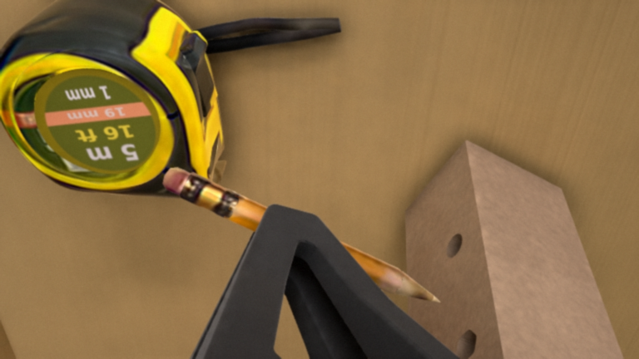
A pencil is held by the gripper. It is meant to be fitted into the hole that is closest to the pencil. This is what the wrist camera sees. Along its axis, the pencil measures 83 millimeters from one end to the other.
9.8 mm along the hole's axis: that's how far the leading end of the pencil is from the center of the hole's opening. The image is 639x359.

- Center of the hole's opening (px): (466, 345)
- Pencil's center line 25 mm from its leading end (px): (364, 266)
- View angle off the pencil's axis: 64 degrees
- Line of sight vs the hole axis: 58 degrees
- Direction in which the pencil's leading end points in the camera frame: [0.88, 0.44, 0.18]
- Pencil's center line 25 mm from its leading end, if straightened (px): (364, 268)
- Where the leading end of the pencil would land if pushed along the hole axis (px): (470, 315)
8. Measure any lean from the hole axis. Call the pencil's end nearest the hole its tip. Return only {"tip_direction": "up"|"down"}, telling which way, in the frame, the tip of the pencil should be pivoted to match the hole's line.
{"tip_direction": "up"}
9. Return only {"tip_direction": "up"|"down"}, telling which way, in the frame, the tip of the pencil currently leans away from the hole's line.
{"tip_direction": "down"}
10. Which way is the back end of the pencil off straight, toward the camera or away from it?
Away from the camera, by 2°.
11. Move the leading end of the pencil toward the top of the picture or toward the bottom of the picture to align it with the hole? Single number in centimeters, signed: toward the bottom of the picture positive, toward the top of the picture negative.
0.83
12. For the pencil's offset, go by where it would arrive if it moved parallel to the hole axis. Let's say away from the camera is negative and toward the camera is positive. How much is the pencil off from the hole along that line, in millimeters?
-3.6 mm
